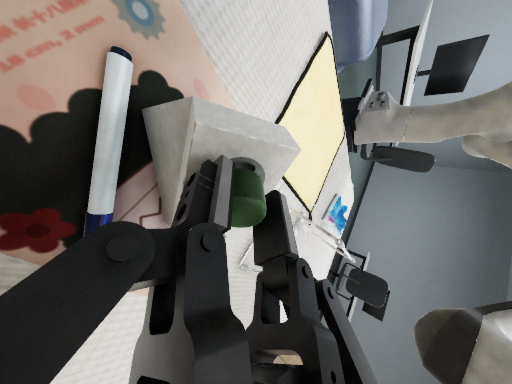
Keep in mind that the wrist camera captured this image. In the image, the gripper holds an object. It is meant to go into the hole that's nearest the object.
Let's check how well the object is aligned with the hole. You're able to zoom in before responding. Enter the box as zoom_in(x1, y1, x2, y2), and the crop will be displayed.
zoom_in(190, 120, 290, 220)
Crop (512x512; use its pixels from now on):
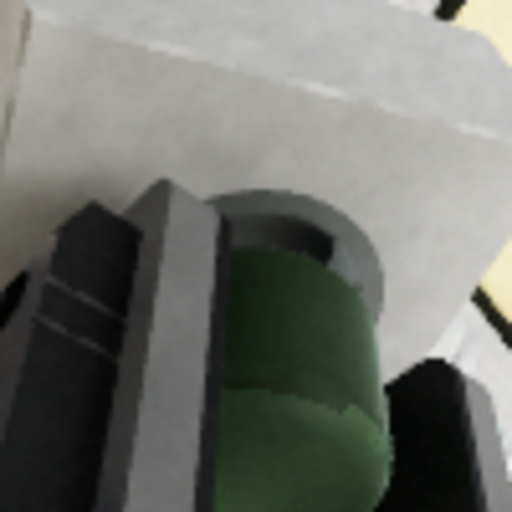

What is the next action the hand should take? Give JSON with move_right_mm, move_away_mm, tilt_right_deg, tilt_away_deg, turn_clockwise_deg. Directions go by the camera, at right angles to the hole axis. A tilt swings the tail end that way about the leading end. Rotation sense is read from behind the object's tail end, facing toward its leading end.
{"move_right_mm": -0.1, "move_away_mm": 1.6, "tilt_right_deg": 12, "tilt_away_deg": 3, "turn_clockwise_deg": 0}

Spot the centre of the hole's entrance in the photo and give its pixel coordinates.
[239, 318]

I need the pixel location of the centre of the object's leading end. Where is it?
[245, 341]

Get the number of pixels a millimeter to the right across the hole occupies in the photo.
8.5

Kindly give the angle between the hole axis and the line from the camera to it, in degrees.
47°

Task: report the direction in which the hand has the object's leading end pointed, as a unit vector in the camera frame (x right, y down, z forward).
[-0.05, -0.76, 0.65]

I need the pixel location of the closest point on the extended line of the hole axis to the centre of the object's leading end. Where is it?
[247, 350]

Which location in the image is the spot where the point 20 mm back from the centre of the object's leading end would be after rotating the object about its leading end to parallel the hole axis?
[285, 488]

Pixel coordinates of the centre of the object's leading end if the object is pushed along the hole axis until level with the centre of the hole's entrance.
[237, 309]
